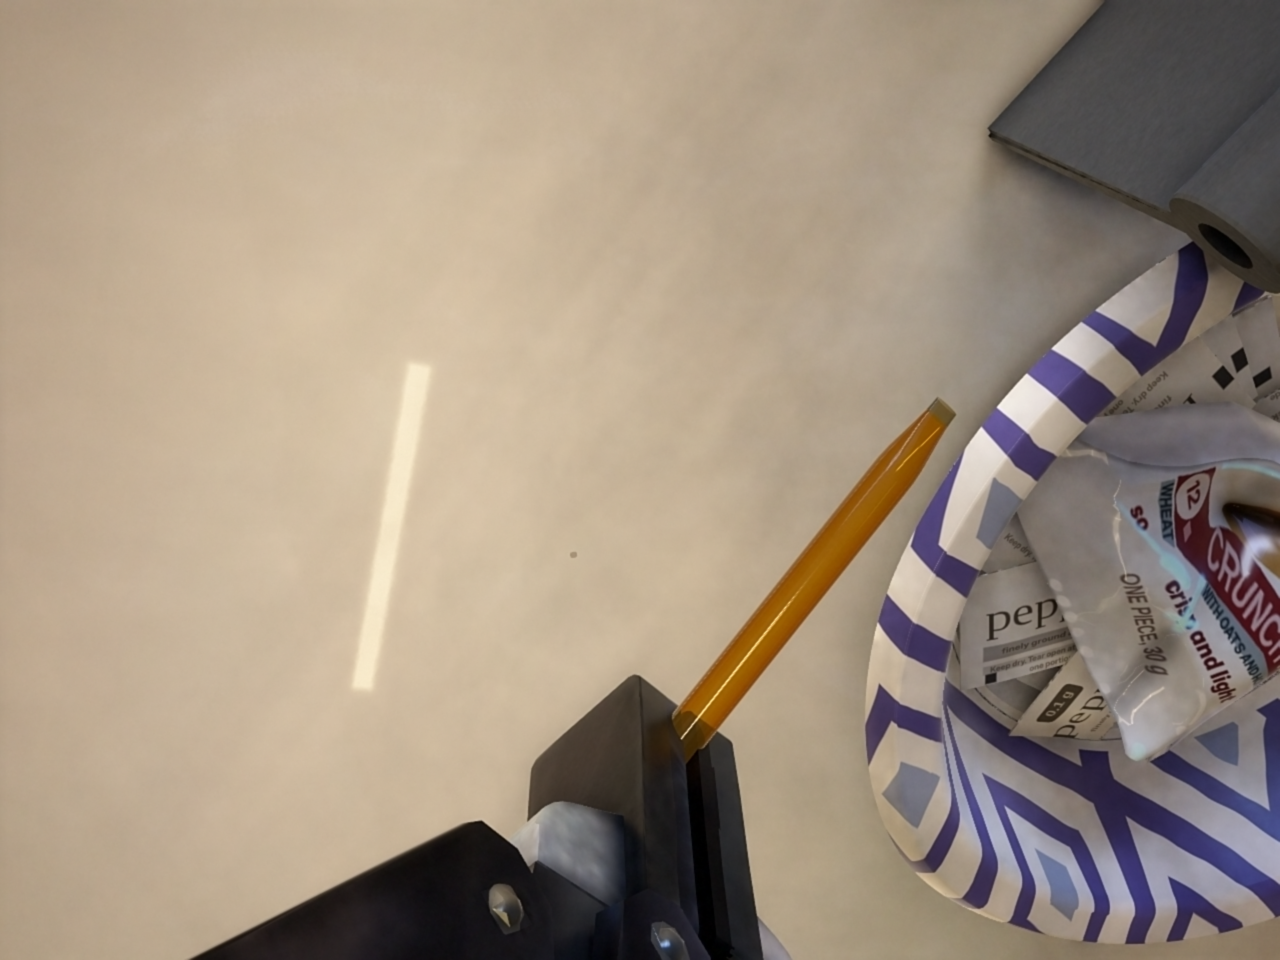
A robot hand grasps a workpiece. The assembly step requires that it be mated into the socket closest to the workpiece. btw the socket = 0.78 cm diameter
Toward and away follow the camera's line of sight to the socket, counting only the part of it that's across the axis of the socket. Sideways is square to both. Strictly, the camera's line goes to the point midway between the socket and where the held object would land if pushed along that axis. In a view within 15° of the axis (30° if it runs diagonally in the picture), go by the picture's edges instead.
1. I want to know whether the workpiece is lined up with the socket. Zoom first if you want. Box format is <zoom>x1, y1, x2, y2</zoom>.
<zoom>530, 0, 1280, 750</zoom>
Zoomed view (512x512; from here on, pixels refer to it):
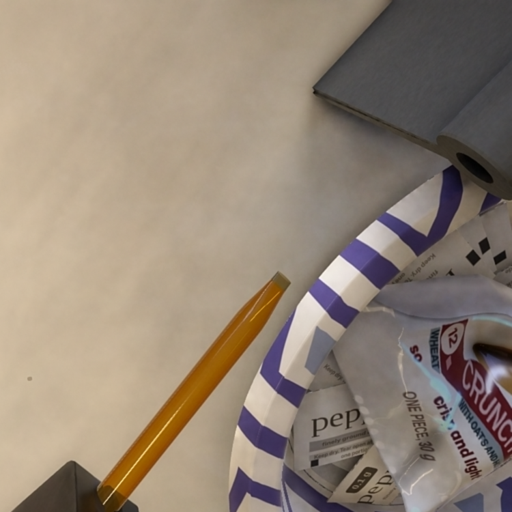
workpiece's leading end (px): x=284, y=277
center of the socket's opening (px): x=474, y=167
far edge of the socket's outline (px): x=469, y=171
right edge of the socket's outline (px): x=492, y=183
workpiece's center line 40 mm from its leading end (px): x=148, y=448
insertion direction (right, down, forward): [0.66, -0.72, -0.21]
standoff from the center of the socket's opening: 35 mm
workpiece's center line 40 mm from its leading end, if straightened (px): x=136, y=428
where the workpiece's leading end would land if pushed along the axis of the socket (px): x=428, y=131

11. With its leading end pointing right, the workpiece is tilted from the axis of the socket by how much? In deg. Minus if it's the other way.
-6

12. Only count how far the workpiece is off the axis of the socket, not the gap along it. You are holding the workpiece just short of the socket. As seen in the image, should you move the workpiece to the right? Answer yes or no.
Yes

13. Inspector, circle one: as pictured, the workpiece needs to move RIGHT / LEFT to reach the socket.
Right

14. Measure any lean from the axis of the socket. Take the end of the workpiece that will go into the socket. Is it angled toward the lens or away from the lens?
Away from the lens

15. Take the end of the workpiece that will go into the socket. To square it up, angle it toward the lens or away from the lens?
Toward the lens
